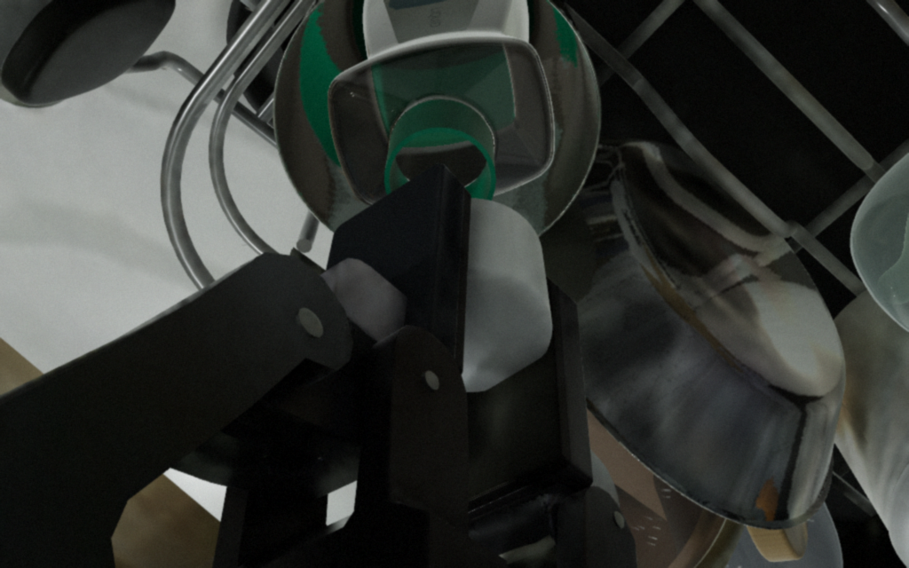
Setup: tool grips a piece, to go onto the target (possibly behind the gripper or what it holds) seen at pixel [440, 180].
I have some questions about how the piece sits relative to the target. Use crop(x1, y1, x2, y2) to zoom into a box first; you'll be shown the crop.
crop(330, 60, 710, 440)
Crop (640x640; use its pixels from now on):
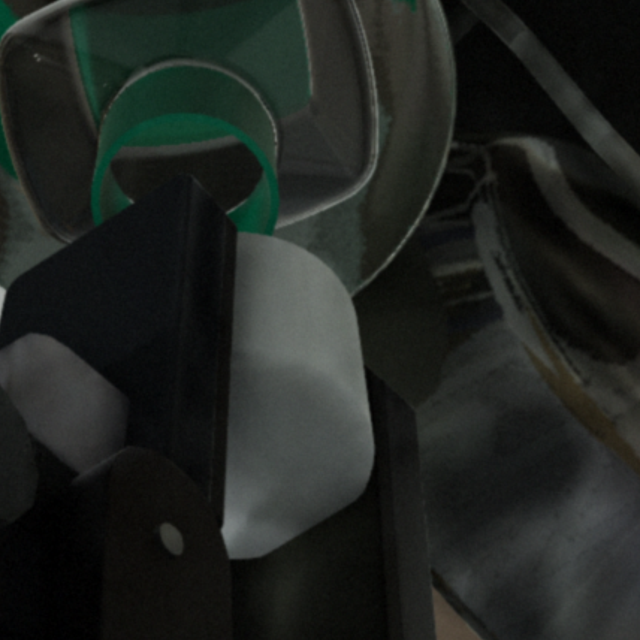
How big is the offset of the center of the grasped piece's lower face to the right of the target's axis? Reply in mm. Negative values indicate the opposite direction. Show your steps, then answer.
Leading end at (231, 337), target at (185, 203)
Gap along the axis ≈ 27.5 mm
Pushed straight on, it lands at (228, 218)
Its miss has a component of 43.1 px to the right
Scale that way ≈ 9.32 px/mm
Offset = 43.1 / 9.32 = 4.6 mm
Answer: 4.6
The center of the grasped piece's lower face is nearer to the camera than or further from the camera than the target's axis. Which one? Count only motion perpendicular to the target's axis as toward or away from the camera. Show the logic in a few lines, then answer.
Leading end at (231, 337), target at (185, 203)
Gap along the axis ≈ 27.5 mm
Pushed straight on, it lands at (228, 218)
Its miss has a component of 15.2 px further from the camera
Scale that way ≈ 8.6 px/mm
Offset = 15.2 / 8.6 = 1.8 mm
Answer: further
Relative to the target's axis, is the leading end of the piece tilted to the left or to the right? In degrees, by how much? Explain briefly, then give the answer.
Leading end at (231, 337)
10 mm back along its center line: (235, 404)
If it were straight, that would be at (233, 390)
The difference has a component of 1.6 px to the right
At about 11.39 px/mm, that's 1.6 / 11.39 = 0.1 mm
Its tail end leans asin(0.1 / 10) = 1° that way, so its leading end points to the left
Answer: 1° left
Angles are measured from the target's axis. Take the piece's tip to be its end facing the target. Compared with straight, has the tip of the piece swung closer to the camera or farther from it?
closer
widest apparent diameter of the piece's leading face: 251 px
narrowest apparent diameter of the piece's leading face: 202 px
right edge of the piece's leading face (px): (357, 335)
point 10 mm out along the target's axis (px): (184, 241)
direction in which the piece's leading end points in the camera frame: [-0.02, -0.61, 0.79]
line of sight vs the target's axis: 23°
